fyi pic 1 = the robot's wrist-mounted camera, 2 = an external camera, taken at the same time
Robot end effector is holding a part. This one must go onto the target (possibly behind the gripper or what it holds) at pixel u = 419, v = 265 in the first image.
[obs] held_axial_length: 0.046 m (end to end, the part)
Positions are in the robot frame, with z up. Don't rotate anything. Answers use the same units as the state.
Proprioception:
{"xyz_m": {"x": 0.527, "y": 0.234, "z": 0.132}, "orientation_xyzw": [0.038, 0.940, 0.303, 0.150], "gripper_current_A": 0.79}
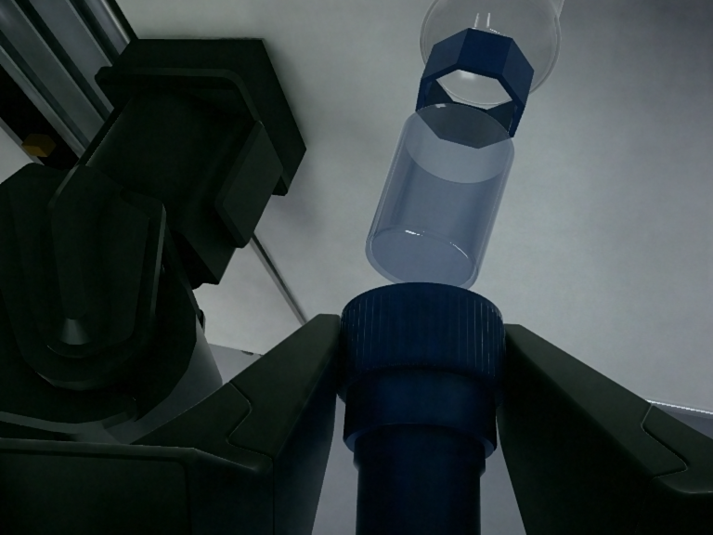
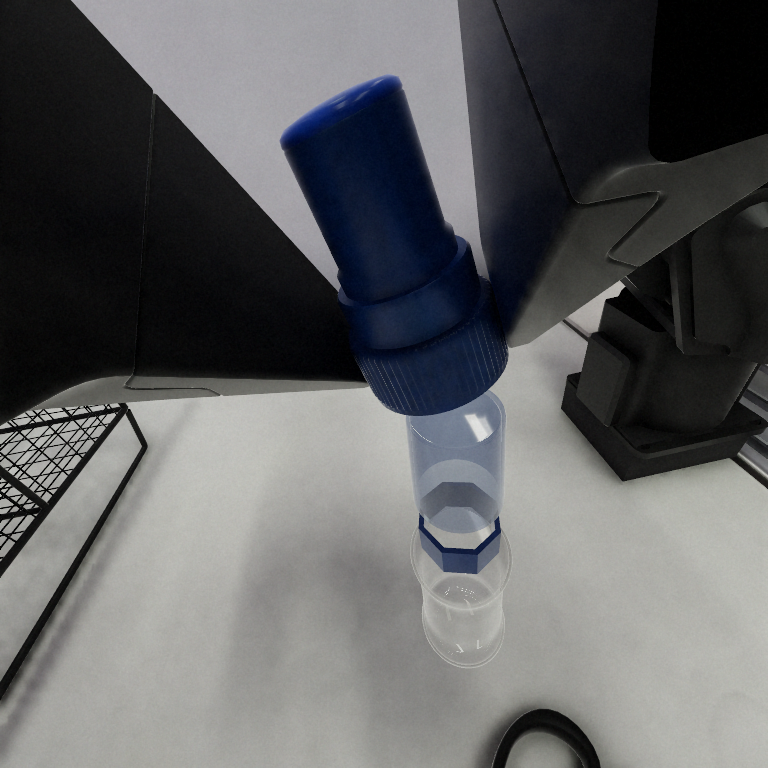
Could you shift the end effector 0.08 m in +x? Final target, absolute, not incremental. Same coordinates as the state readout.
{"x": 0.607, "y": 0.234, "z": 0.132}
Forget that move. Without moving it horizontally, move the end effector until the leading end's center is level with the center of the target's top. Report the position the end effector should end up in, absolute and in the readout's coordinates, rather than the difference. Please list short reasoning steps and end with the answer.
Now at {"x": 0.527, "y": 0.234, "z": 0.132}
Move by {"x": 0.000, "y": 0.000, "z": -0.008}
x: 0.527 + 0.000 = 0.527
y: 0.234 + 0.000 = 0.234
z: 0.132 - 0.008 = 0.124
So: {"x": 0.527, "y": 0.234, "z": 0.124}
